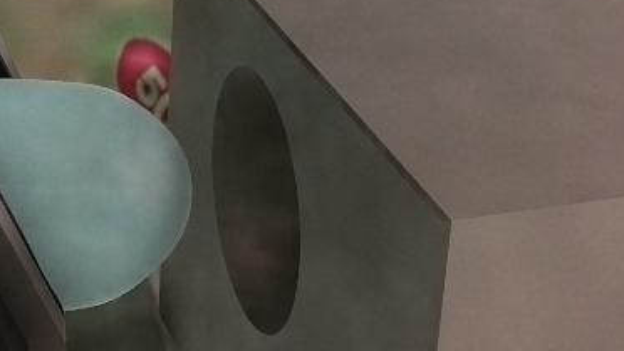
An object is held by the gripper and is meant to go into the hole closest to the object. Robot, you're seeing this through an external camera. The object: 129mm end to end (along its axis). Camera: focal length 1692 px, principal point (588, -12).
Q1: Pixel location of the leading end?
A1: (190, 191)
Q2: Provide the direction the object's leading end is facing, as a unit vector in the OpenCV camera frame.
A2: [0.93, 0.02, 0.38]
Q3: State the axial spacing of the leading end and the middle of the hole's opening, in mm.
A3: 6
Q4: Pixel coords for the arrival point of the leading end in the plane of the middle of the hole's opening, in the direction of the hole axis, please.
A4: (235, 185)
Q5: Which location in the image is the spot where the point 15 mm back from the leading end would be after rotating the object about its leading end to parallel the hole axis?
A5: (79, 204)
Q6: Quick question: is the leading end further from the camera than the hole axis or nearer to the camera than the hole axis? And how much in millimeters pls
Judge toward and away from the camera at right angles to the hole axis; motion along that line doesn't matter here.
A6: 7 mm further
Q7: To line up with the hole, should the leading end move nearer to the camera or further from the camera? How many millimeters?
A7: 7 mm nearer
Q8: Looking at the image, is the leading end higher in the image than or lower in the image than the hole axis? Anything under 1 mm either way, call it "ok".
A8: higher
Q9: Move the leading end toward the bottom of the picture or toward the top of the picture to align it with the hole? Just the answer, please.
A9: down
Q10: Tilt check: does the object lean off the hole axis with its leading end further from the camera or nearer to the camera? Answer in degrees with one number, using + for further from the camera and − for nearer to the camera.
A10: -7
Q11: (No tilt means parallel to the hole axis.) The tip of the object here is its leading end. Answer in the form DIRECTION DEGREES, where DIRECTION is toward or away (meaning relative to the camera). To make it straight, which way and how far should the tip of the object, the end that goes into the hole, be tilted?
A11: away 7
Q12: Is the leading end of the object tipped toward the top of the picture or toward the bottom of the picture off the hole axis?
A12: down
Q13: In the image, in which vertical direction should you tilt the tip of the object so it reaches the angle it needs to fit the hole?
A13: Up
